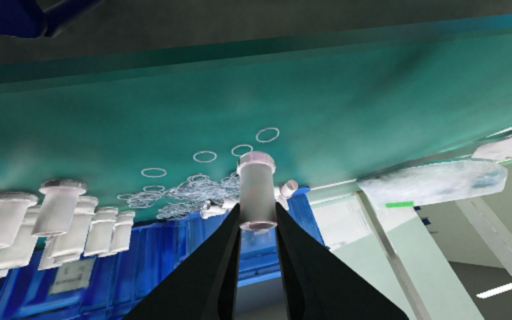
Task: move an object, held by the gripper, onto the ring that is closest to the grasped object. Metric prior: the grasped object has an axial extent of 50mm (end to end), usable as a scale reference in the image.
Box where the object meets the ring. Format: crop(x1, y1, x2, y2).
crop(150, 90, 360, 300)
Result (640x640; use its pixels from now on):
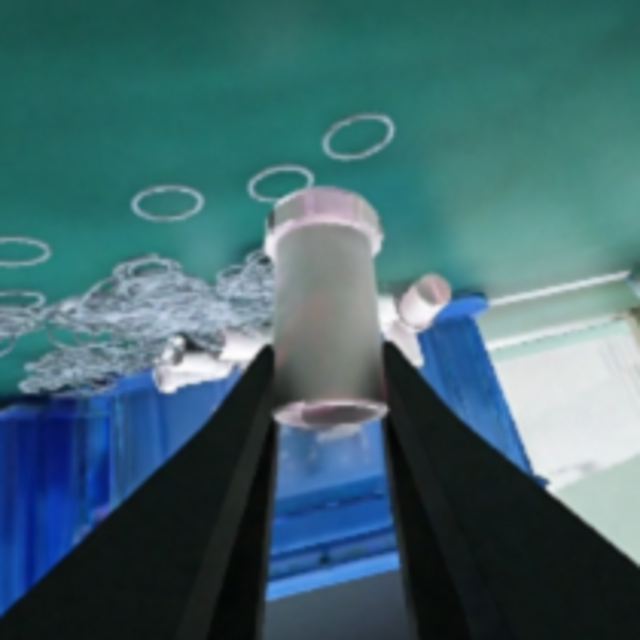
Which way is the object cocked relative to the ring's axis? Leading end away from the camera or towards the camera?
away
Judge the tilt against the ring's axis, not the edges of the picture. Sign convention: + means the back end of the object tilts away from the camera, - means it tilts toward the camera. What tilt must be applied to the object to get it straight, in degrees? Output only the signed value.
+10
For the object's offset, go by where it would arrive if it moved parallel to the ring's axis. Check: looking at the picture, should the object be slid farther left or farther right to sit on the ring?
Farther right
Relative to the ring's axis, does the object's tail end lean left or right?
left
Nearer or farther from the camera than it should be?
nearer
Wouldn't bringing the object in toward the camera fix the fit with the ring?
No
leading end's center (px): (321, 214)
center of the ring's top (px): (358, 139)
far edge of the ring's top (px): (361, 157)
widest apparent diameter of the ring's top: 75 px
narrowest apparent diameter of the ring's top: 40 px
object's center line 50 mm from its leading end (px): (330, 414)
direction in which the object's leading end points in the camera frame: [-0.04, -0.83, 0.56]
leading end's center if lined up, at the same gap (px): (384, 224)
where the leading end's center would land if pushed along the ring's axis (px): (299, 121)
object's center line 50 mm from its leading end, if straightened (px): (368, 413)
